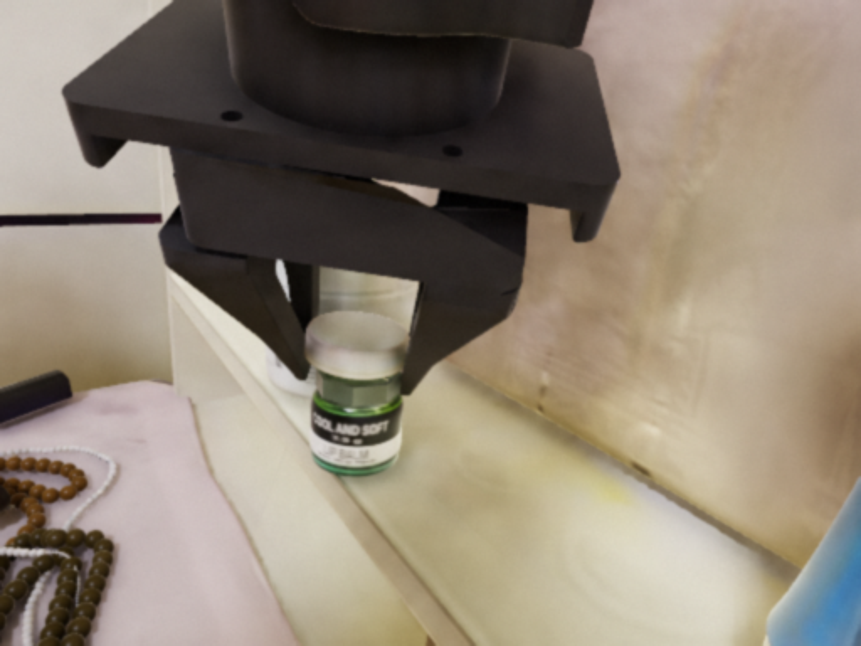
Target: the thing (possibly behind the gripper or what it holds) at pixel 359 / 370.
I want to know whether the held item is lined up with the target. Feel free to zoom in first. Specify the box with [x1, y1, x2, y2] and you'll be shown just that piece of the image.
[280, 260, 450, 430]
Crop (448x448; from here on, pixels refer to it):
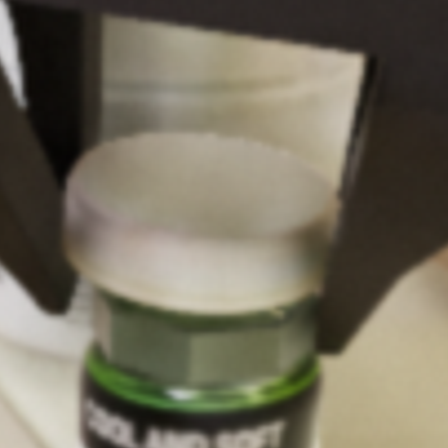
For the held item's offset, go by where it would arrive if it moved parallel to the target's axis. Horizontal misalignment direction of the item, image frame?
left
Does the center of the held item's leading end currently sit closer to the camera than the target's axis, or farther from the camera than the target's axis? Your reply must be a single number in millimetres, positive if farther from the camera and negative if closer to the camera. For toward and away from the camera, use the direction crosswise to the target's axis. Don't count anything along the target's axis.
1.4
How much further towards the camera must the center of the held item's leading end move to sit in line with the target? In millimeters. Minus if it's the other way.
1.4
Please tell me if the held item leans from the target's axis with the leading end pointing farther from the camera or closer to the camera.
farther
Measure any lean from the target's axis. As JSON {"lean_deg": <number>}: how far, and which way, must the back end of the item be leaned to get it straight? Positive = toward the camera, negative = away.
{"lean_deg": -5}
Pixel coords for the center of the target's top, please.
[206, 288]
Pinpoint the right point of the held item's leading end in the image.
[334, 262]
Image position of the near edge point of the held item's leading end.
[195, 315]
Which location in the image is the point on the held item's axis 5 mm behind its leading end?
[203, 212]
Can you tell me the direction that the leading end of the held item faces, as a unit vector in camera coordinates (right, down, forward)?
[-0.14, 0.92, 0.37]
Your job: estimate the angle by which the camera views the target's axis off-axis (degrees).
67 degrees
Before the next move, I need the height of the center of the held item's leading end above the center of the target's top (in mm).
4.3 mm
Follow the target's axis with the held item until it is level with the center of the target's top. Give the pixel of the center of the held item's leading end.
[197, 283]
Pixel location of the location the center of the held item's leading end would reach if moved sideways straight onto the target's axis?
[208, 255]
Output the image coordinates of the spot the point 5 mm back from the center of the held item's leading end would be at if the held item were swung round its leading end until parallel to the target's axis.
[201, 211]
